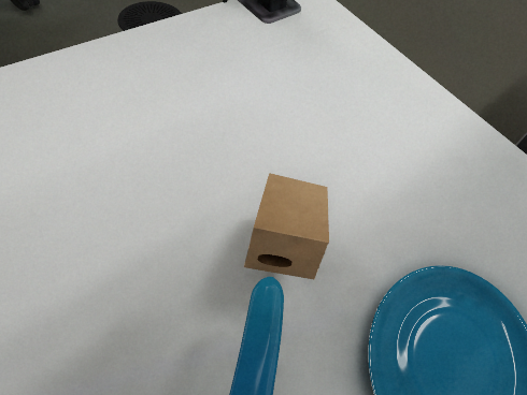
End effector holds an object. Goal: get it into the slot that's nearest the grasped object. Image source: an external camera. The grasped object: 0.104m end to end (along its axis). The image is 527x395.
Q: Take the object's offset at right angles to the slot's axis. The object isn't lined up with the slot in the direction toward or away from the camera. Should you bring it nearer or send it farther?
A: Farther
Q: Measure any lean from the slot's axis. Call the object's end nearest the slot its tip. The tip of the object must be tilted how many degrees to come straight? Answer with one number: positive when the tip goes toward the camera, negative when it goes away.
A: -5°
